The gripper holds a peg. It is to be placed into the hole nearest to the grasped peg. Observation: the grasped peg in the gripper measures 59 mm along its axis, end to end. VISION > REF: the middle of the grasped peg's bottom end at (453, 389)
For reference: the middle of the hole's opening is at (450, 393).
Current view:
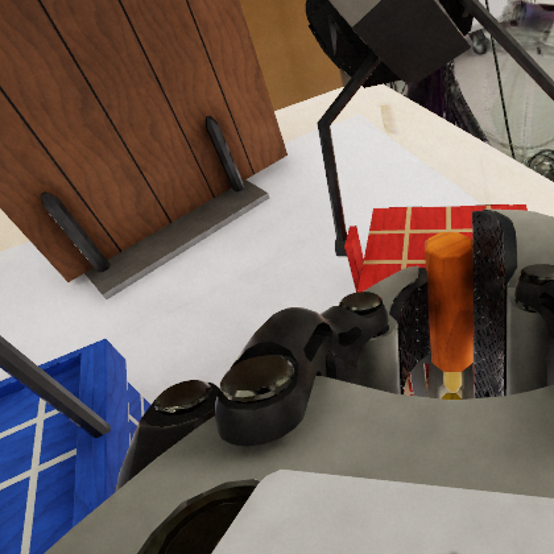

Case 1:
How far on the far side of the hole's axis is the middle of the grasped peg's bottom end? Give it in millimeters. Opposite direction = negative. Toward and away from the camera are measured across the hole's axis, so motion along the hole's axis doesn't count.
1

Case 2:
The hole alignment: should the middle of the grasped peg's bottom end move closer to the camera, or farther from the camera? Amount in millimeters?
closer, 1 mm

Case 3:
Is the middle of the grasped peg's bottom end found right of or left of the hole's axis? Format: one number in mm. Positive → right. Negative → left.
1

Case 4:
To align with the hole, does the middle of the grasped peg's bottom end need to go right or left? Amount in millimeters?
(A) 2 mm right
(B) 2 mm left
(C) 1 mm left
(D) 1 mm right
C

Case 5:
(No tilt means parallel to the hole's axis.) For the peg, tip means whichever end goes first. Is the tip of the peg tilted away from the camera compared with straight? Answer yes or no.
no

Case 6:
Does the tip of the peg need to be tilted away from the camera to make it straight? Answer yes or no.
yes
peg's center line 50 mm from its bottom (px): (449, 269)
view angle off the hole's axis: 27°
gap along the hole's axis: 2 mm
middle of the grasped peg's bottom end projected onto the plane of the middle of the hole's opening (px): (453, 392)
